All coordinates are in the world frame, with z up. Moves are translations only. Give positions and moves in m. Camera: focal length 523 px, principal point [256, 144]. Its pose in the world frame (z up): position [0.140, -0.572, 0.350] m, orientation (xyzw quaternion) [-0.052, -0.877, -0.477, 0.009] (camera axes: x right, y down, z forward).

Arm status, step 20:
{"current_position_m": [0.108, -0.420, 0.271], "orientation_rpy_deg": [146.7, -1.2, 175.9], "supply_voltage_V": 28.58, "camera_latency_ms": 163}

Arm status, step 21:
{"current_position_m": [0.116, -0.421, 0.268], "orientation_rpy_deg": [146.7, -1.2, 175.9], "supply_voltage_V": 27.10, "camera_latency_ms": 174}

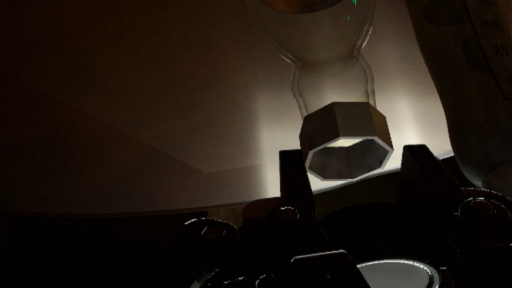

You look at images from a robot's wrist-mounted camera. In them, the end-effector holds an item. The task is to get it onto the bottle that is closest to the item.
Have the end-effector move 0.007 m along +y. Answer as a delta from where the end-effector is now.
[0.000, 0.007, 0.000]

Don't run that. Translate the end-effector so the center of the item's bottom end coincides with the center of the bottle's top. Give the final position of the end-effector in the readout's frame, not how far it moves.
[0.115, -0.414, 0.238]
